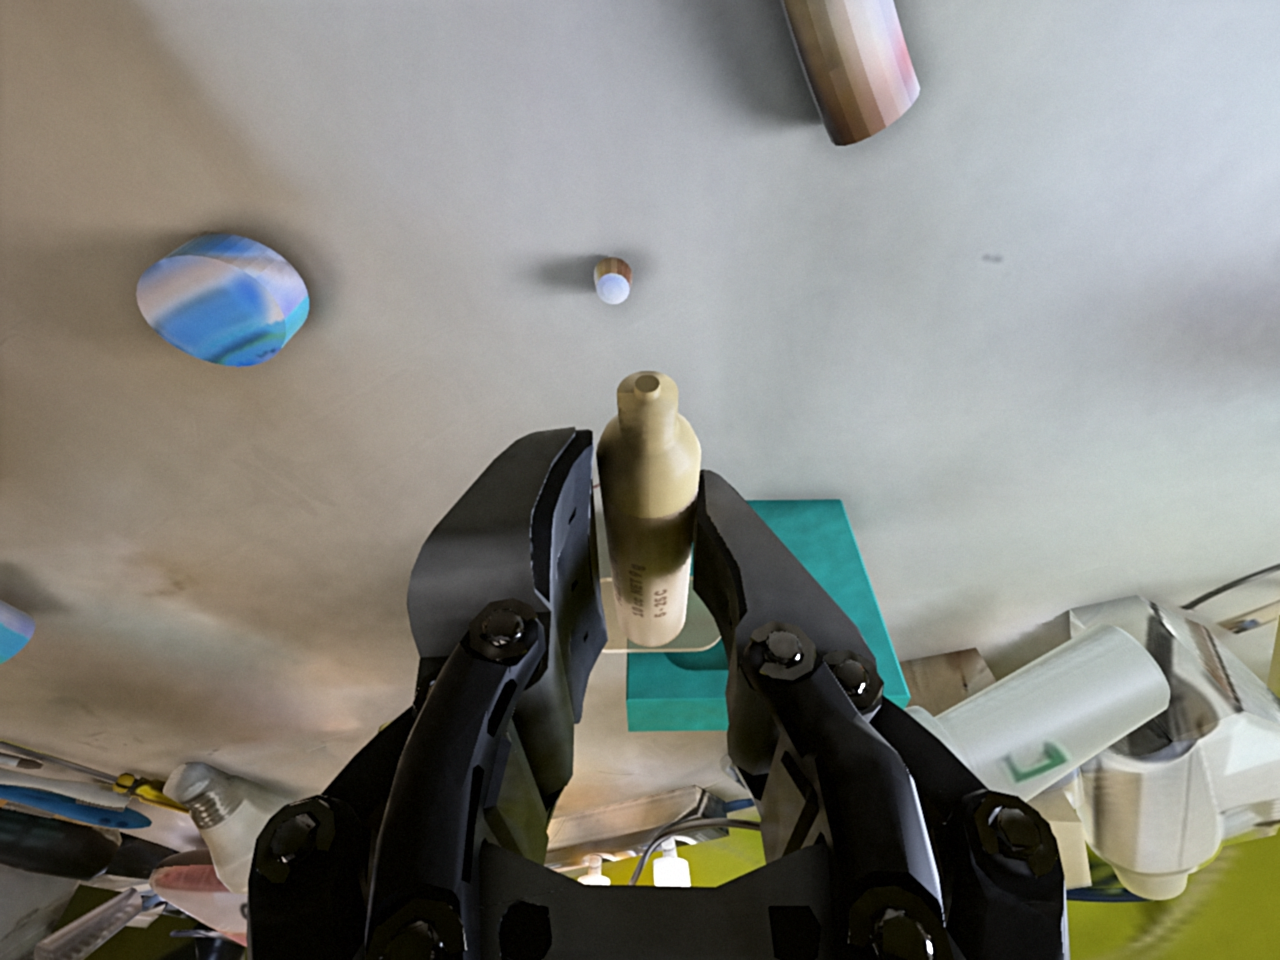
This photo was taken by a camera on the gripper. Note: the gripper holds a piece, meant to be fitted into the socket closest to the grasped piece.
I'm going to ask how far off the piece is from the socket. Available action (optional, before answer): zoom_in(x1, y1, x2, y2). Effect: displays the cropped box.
zoom_in(350, 170, 1000, 820)
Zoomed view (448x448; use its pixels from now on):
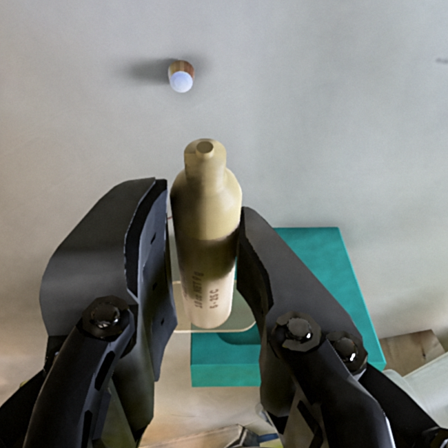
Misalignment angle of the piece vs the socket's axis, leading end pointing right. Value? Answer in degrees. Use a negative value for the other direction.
-1
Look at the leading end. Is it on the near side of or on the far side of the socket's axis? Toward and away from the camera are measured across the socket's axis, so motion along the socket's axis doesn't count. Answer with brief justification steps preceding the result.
Leading end at (207, 306), socket at (264, 319)
Gap along the axis ≈ 12.7 mm
Pushed straight in, it lands at (207, 324)
Its miss has a component of 11.0 px to the near side
Scale that way ≈ 2.09 px/mm
Offset = 11.0 / 2.09 = 5.3 mm
Answer: near side
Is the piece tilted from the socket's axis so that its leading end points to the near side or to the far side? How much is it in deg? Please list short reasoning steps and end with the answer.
If it were straight, the piece would be seen about 35° from end-on
It's seen about 23° from end-on
Its rear end leans 35 - 23 = 12° to the near side, so its leading end points to the far side
Answer: far side, 12 degrees
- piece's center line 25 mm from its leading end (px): (206, 277)
